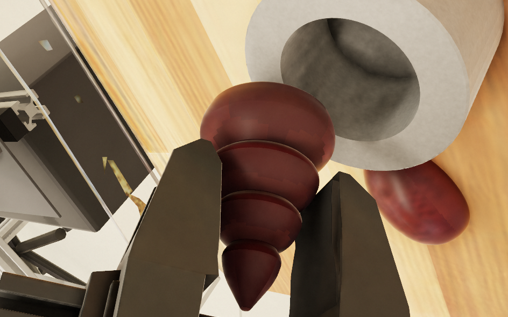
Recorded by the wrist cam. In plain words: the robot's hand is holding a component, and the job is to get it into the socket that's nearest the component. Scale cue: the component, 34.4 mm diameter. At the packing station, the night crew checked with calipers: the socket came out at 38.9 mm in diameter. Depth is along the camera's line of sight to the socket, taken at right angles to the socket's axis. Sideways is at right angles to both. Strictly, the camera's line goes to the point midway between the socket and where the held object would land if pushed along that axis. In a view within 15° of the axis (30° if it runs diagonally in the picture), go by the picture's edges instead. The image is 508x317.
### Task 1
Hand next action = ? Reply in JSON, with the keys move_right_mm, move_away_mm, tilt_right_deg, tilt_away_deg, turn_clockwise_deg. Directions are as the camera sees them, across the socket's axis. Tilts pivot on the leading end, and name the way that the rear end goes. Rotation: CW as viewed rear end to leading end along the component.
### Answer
{"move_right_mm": 11.6, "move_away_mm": -9.0, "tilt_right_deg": -24, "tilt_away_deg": -1, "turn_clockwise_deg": 0}
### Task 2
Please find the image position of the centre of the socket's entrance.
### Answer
(346, 84)
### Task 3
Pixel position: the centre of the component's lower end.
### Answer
(270, 115)
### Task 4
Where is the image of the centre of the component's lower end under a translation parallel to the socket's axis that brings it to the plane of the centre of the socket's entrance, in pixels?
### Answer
(297, 79)
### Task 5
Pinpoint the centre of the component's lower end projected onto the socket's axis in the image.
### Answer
(320, 122)
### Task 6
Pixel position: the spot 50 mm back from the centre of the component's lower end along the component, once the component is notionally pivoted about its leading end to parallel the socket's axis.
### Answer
(161, 257)
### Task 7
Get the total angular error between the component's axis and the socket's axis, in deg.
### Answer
23.8°
